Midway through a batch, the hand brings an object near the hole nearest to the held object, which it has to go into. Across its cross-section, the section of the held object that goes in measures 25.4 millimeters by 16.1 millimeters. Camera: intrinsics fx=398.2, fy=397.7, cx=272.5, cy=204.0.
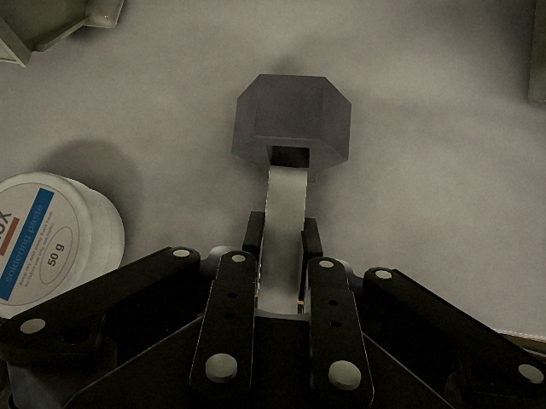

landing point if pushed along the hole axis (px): (287, 166)
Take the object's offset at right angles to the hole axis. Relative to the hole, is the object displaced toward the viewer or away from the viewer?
Away from the viewer
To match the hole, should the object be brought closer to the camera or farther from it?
Closer
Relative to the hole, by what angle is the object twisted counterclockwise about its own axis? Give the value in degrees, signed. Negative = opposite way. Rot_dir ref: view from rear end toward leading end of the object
-6.4
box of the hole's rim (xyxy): [264, 145, 309, 168]
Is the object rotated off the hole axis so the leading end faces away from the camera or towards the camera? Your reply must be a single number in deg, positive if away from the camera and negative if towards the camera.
-1.0
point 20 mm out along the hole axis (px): (284, 204)
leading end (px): (287, 172)
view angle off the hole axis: 71.8°
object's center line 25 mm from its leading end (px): (282, 227)
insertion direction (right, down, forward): [0.09, -0.98, 0.19]
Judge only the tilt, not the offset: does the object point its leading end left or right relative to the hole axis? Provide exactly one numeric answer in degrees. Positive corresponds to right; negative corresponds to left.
-0.3
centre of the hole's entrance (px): (288, 157)
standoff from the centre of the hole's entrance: 2.6 mm
